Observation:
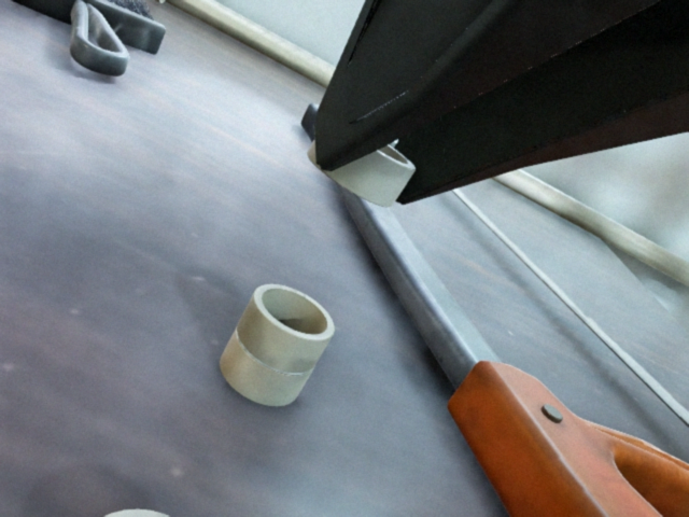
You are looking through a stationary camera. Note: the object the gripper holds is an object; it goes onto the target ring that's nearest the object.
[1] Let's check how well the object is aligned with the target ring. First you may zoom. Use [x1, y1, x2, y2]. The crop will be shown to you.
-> [180, 50, 510, 380]
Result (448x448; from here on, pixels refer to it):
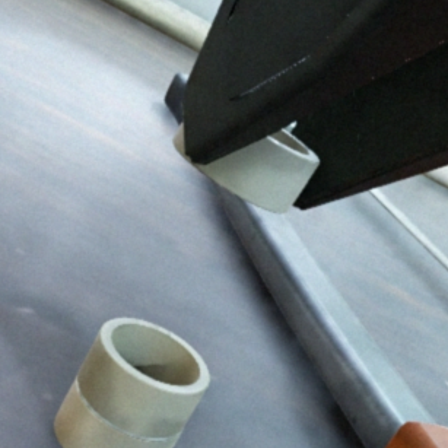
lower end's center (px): [229, 176]
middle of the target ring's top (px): [156, 353]
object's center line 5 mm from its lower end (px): [246, 149]
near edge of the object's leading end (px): [222, 188]
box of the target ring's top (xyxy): [100, 317, 209, 393]
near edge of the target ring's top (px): [142, 380]
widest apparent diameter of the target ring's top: 121 px
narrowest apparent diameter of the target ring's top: 57 px
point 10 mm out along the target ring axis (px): [181, 307]
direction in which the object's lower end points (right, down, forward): [-0.52, 0.80, 0.29]
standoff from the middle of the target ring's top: 34.8 mm
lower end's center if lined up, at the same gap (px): [251, 183]
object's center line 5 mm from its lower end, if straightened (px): [245, 148]
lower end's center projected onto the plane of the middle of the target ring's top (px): [135, 350]
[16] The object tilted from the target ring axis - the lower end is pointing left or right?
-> left
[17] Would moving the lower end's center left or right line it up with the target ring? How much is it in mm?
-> right, 3.5 mm
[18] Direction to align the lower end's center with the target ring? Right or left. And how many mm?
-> right, 3.5 mm
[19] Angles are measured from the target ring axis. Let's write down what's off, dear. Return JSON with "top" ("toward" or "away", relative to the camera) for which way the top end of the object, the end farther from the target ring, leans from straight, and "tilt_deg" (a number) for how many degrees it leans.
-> {"top": "away", "tilt_deg": 4.0}
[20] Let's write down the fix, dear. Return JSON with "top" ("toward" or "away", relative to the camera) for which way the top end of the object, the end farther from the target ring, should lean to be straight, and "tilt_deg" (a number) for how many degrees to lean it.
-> {"top": "toward", "tilt_deg": 4.0}
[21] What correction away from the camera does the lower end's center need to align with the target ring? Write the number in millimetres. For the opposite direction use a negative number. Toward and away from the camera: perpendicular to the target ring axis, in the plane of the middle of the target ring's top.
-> 2.6
